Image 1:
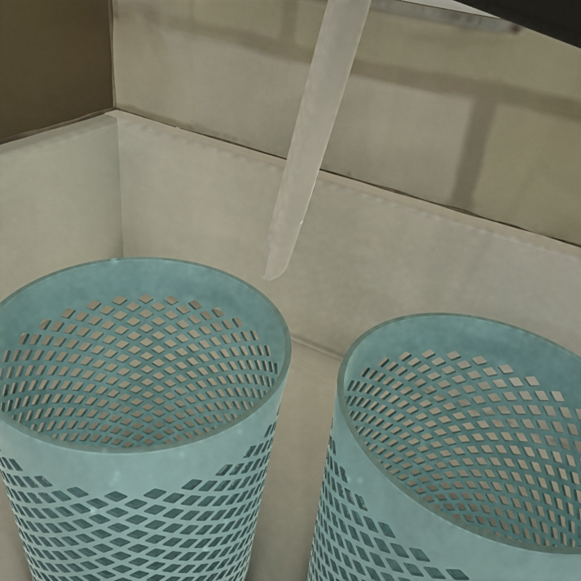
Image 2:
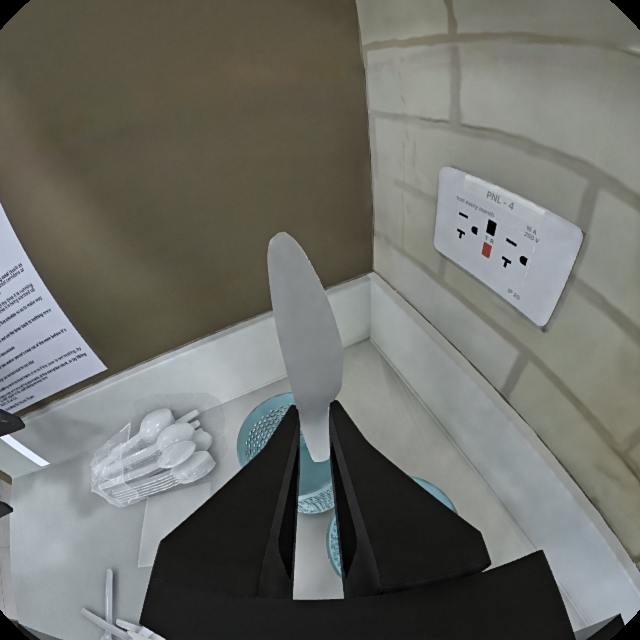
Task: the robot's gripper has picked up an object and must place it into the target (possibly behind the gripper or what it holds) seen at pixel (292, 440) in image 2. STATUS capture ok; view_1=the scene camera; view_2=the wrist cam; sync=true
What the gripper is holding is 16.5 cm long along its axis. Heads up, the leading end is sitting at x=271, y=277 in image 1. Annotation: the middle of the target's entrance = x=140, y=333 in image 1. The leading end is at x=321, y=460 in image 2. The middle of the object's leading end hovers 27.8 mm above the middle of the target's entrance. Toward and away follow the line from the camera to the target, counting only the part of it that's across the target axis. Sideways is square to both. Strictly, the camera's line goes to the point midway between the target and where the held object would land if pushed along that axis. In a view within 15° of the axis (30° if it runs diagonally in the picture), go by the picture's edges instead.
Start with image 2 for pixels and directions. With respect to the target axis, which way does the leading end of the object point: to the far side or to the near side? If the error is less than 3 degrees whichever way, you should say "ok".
far side

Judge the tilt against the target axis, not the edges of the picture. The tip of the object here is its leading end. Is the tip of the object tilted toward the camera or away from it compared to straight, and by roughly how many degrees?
Away from the camera, 8°

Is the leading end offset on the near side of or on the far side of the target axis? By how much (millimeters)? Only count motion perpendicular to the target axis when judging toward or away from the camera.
near side, 35 mm

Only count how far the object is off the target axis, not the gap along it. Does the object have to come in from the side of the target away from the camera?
No

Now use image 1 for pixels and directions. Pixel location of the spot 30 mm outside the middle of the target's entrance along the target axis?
x=137, y=246

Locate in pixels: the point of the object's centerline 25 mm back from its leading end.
x=295, y=196

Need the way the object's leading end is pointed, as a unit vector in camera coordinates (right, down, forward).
[-0.25, 0.79, 0.56]

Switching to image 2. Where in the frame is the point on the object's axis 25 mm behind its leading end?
x=320, y=450

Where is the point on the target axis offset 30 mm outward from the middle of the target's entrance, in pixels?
x=283, y=423

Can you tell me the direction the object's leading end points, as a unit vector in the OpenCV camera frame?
[0.03, 0.63, 0.77]

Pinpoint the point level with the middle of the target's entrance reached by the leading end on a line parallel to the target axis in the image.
x=325, y=472

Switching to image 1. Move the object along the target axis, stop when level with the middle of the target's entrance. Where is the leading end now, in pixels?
x=262, y=356
